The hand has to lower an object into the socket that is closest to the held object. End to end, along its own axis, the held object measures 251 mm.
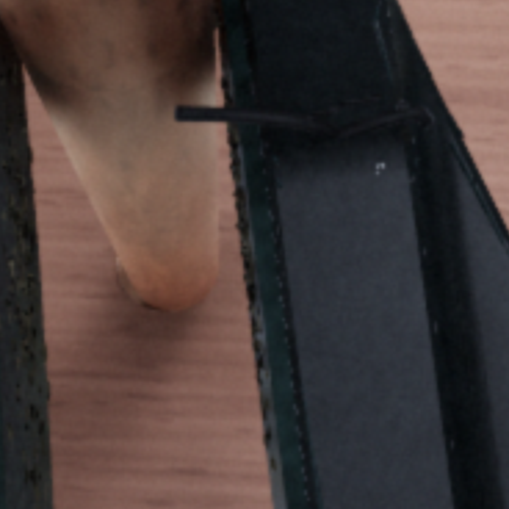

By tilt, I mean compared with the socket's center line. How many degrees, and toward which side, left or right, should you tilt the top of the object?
2 degrees, right

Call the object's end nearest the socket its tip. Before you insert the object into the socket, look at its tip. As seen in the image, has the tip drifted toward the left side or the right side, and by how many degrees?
The right side, 2 degrees

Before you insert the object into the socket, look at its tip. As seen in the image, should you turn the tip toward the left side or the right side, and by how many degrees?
The left side, 2 degrees

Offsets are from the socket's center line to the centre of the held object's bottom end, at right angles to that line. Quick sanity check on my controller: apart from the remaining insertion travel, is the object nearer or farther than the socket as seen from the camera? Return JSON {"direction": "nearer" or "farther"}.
{"direction": "nearer"}

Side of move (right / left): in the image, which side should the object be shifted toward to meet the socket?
Left

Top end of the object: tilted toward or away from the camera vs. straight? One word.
toward

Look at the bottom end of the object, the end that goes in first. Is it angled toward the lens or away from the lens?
away

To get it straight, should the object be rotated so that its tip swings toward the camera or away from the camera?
Toward the camera
